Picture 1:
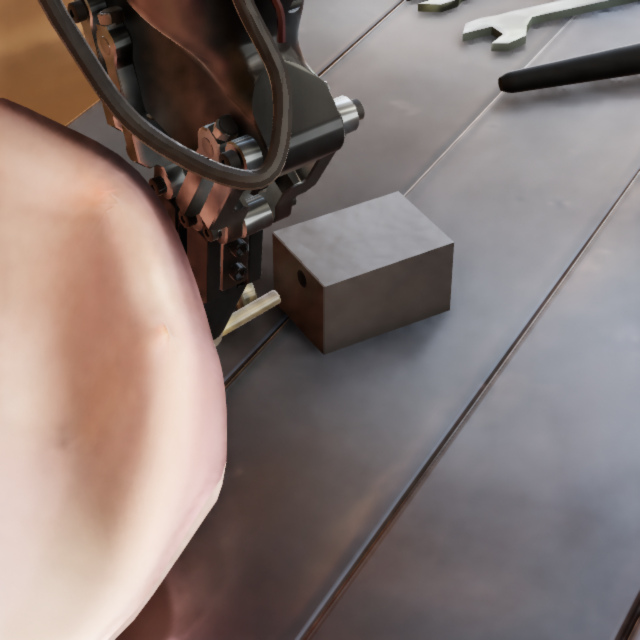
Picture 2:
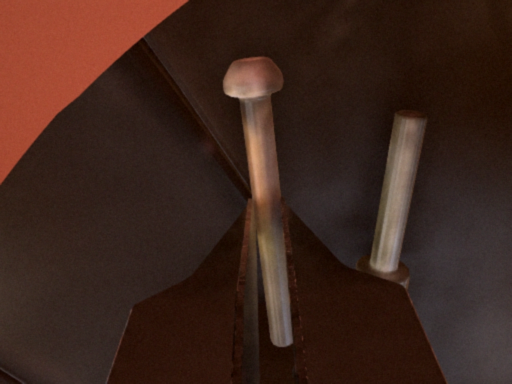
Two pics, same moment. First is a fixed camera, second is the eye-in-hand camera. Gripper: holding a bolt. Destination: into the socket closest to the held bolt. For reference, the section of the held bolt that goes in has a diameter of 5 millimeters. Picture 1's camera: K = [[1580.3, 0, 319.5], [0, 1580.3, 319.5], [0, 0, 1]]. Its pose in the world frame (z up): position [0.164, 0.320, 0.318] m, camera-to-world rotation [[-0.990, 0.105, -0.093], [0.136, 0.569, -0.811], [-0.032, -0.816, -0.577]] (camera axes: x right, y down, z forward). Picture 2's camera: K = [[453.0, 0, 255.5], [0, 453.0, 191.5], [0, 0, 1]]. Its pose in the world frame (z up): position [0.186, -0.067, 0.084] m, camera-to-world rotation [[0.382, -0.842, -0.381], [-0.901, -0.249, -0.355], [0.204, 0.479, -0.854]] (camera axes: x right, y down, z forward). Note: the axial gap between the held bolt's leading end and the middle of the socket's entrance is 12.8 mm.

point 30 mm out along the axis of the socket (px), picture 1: [222, 305]
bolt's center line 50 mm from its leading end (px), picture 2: [253, 87]
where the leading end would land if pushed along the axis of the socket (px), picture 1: [310, 284]
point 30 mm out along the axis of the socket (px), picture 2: [318, 263]
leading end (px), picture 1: [276, 296]
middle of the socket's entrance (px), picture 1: [301, 278]

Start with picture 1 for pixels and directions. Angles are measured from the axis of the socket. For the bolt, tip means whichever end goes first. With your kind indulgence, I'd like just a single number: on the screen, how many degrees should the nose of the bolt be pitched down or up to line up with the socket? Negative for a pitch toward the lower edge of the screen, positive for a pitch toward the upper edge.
-10.5°
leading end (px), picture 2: [283, 339]
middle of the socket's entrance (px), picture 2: [306, 373]
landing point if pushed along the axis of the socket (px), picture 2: [280, 382]

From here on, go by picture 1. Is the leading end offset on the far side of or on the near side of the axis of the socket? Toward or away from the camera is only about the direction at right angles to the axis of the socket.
near side

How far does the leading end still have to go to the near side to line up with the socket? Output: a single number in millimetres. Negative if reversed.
-6
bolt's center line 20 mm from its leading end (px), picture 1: [227, 324]
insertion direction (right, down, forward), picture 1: [0.87, -0.31, 0.39]
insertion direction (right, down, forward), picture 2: [-0.02, 0.87, 0.48]
